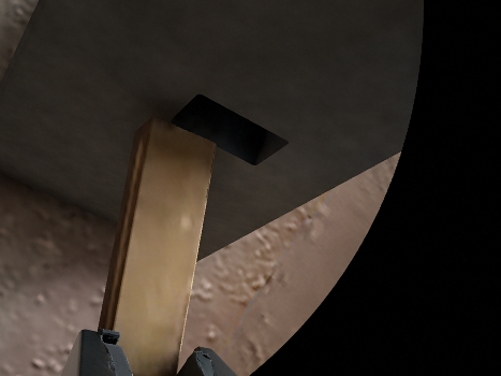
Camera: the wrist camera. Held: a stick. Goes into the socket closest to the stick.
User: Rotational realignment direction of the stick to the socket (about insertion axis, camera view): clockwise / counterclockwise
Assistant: counterclockwise
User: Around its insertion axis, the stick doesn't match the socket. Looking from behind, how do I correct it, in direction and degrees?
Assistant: Counter-clockwise by 3°
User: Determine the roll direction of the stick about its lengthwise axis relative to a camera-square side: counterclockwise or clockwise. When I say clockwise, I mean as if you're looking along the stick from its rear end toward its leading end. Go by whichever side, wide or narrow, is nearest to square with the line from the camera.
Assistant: Clockwise
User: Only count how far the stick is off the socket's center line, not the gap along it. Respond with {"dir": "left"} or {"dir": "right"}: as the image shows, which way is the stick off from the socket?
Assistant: {"dir": "left"}
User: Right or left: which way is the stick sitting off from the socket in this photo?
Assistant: left
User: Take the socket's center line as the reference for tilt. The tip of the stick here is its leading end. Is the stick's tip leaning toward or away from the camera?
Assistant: It's leaning toward the camera.
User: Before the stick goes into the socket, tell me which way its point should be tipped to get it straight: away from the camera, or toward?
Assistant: Away
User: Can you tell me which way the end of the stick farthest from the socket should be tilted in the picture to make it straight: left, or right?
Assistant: Left
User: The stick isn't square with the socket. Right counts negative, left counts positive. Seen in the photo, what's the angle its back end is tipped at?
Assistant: -9°
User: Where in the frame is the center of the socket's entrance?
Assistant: [228, 131]
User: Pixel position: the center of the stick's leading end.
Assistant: [176, 133]
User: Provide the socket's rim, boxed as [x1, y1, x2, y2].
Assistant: [169, 92, 290, 166]
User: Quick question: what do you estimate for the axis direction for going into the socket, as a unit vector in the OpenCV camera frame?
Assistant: [0.26, -0.88, 0.40]
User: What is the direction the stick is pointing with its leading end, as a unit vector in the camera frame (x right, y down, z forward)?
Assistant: [0.13, -0.94, 0.31]
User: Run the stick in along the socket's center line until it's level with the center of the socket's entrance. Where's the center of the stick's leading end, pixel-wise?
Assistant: [181, 120]
